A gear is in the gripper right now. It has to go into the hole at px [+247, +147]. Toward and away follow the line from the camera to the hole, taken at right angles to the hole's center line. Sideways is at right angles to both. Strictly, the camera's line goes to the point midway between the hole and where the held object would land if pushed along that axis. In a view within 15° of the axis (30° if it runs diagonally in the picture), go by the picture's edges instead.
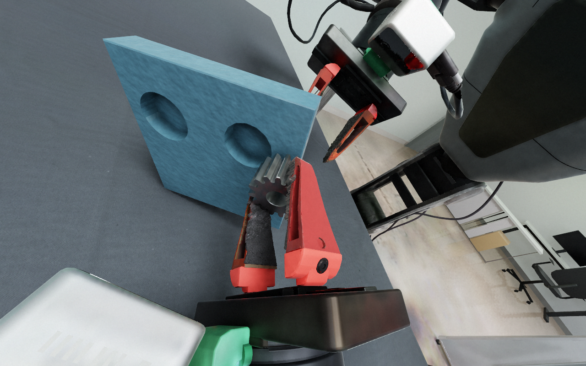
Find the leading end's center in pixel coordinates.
(286, 175)
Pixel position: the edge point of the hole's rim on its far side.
(239, 162)
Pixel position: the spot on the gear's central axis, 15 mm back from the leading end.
(280, 188)
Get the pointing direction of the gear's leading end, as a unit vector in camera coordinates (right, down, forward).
[0.22, -0.68, 0.70]
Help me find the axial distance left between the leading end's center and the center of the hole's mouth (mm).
16
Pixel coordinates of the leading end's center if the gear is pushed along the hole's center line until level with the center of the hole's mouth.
(291, 163)
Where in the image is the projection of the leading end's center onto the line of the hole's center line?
(239, 157)
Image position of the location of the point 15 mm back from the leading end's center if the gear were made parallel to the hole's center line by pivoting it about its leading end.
(280, 188)
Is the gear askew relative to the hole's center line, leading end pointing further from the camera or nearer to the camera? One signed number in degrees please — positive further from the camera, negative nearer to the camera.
-1
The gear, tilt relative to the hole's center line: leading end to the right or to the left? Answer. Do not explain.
left
